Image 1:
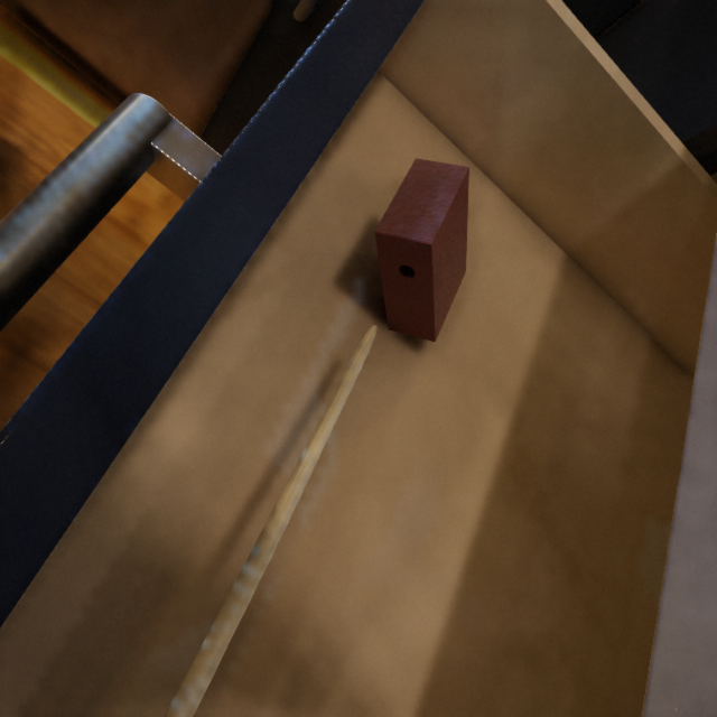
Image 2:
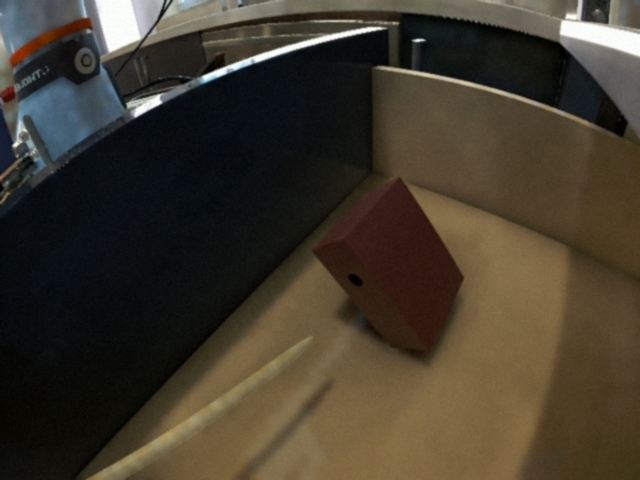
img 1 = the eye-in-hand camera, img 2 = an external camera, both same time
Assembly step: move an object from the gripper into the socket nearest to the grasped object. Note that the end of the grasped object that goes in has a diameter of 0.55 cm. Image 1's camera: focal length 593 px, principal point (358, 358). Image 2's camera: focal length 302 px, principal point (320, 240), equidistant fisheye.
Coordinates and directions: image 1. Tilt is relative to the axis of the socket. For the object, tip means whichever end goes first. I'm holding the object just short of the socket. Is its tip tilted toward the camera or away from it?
Away from the camera.

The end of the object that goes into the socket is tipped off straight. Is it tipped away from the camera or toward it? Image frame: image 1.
away

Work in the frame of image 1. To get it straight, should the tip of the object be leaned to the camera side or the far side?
Lean it 16° to the camera side.

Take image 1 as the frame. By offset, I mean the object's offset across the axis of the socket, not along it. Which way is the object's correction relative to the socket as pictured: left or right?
Right

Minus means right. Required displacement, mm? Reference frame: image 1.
-1.7 mm

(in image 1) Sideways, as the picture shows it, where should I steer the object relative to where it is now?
Further right

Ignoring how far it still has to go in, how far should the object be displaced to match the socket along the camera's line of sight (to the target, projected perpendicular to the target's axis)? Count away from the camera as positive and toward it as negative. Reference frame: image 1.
-3.8 mm

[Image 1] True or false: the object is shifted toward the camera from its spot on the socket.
False
